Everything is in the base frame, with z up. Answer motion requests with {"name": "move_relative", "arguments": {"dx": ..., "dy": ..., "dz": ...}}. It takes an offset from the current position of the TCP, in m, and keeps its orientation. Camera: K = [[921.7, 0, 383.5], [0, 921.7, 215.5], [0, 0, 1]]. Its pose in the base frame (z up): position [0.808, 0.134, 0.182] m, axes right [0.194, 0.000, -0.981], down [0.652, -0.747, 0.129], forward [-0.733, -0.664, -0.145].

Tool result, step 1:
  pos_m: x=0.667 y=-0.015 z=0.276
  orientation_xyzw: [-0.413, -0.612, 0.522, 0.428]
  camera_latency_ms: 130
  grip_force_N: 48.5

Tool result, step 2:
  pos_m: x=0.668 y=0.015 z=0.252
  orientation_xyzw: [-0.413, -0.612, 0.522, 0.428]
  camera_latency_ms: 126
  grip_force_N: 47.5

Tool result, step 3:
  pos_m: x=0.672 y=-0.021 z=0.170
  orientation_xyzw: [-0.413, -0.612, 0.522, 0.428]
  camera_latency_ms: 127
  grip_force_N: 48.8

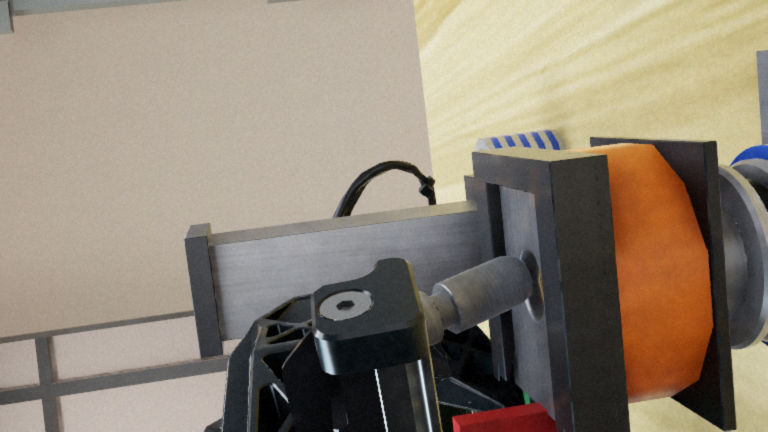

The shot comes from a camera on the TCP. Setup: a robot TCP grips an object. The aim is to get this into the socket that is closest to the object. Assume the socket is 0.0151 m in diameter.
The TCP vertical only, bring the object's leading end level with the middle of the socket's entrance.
{"name": "move_relative", "arguments": {"dx": 0.000, "dy": 0.000, "dz": -0.002}}
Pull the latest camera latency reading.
127 ms
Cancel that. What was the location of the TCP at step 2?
x=0.668 y=0.015 z=0.252
